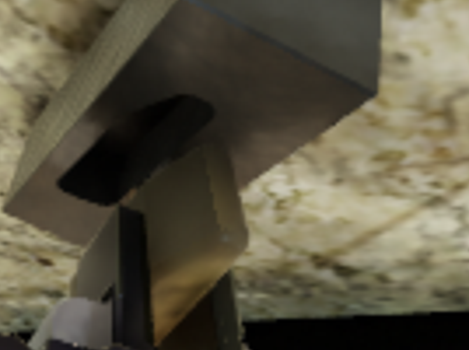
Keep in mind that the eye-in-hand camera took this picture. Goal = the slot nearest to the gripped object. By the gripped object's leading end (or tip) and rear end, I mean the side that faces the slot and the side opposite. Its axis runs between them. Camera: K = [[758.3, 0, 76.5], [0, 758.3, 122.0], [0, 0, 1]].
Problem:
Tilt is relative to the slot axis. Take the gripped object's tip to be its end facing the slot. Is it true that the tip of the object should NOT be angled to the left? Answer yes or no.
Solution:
yes

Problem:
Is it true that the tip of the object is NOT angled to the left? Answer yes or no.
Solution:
no

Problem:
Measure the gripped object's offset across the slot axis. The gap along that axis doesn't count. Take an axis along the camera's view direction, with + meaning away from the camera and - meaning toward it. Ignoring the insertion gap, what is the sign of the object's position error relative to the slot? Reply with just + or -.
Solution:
+

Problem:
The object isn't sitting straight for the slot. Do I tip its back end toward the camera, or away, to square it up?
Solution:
Away

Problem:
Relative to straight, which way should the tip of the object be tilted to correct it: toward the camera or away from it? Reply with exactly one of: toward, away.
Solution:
toward

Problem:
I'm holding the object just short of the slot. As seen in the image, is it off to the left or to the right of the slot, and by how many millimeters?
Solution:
To the right, 7 mm

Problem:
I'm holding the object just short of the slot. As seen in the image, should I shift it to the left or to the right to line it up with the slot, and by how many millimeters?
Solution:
To the left, 7 mm

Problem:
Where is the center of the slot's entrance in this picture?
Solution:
(127, 152)

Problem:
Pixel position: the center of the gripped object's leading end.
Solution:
(143, 218)

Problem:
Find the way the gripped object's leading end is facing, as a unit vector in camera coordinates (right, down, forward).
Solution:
[0.02, -0.61, 0.79]

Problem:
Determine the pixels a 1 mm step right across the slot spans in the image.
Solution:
4.3

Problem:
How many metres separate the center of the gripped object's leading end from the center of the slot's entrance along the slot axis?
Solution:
0.011 m

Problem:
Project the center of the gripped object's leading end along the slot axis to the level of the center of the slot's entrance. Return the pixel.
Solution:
(153, 179)

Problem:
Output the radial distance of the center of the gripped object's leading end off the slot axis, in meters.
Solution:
0.011 m
